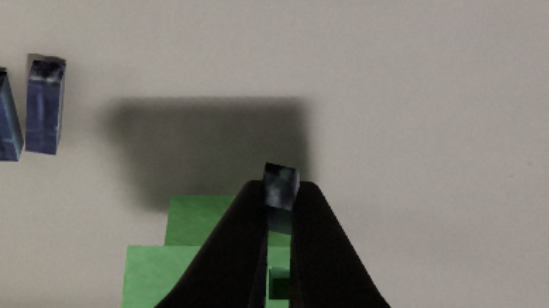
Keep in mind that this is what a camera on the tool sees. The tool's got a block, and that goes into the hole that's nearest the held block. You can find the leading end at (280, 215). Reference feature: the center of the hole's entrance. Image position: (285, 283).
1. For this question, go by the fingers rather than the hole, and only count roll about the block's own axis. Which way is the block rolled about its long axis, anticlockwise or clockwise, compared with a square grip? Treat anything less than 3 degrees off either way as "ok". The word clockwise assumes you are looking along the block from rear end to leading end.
clockwise
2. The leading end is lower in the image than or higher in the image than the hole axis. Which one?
higher
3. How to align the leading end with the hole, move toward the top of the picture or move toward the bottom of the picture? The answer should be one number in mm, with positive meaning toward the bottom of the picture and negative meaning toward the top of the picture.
4.0
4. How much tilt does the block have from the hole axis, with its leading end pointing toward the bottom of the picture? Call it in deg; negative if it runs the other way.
-5
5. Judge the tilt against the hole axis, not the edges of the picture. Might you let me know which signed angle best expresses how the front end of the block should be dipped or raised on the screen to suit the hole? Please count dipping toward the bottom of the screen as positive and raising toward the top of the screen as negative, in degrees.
+5°
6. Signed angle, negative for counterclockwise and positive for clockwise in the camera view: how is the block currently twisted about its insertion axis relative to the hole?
11°
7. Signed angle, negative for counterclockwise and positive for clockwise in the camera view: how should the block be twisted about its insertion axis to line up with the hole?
-11°
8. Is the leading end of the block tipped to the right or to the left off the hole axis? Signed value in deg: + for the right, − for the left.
1
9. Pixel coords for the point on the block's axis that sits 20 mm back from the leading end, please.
(269, 189)
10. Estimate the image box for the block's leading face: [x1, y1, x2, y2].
[261, 195, 300, 236]
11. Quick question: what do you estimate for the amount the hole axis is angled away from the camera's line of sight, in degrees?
10 degrees
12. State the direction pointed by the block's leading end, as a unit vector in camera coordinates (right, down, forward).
[0.06, 0.39, 0.92]
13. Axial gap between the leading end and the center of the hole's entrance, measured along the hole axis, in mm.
Unclear from nearly end-on: probably 20 to 37 mm. A side view would help.
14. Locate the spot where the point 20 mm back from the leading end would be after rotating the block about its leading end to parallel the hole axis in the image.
(273, 175)
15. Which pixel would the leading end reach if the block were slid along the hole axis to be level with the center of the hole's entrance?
(289, 260)
